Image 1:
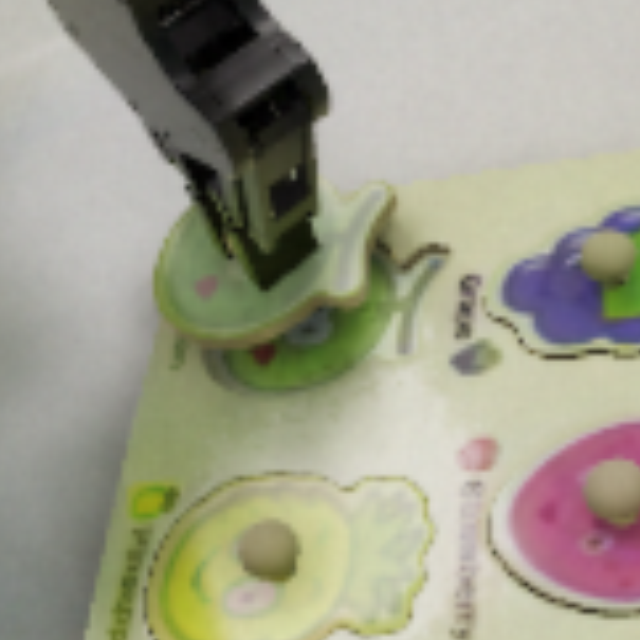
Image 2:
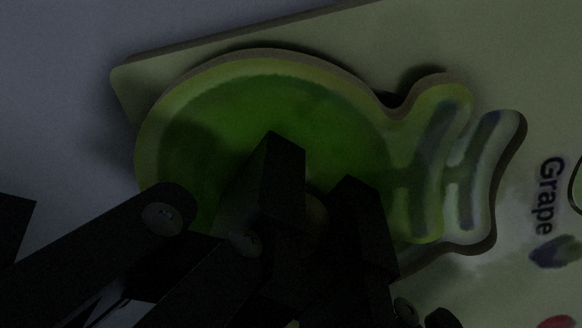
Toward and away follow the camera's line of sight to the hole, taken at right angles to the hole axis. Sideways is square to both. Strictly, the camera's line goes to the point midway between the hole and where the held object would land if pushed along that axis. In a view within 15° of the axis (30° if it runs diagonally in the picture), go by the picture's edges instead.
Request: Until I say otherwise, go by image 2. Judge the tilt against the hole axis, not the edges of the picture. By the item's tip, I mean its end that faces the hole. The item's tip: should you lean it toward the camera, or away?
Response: away
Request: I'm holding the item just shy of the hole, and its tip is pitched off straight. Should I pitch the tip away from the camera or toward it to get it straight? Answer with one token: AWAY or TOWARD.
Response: AWAY
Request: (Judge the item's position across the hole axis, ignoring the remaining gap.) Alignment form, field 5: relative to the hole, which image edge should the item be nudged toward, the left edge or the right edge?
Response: Right edge
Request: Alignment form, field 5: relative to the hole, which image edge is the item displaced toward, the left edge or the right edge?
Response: Left edge
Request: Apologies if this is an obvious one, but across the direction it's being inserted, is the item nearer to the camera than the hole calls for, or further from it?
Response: nearer
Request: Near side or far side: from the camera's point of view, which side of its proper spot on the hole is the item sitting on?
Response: Near side
